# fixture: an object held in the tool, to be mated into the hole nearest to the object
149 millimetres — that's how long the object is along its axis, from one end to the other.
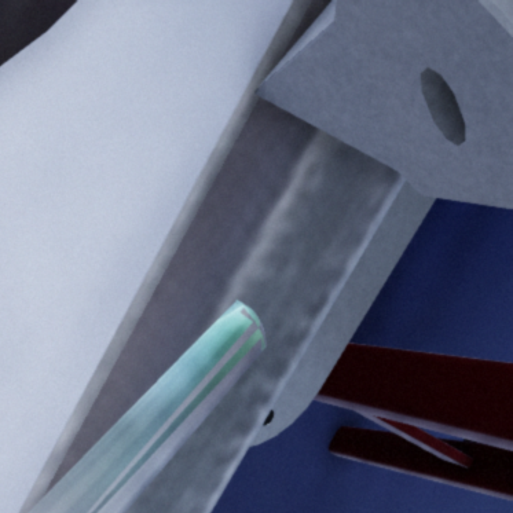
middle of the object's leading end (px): (256, 319)
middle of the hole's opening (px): (443, 107)
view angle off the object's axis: 68 deg

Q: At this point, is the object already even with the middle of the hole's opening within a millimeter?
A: no
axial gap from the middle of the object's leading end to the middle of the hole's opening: 31.0 mm
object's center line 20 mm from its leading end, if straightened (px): (130, 460)
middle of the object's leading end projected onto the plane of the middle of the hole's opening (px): (462, 85)
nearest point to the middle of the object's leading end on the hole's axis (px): (245, 331)

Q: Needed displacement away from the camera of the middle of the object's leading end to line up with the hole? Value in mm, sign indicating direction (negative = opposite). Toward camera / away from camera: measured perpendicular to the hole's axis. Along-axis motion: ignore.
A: 4.8

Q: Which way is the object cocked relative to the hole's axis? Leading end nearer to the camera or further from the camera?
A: further

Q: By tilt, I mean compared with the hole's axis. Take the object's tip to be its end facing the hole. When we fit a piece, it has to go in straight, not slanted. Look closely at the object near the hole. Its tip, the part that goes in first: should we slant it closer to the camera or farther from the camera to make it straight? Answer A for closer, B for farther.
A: A
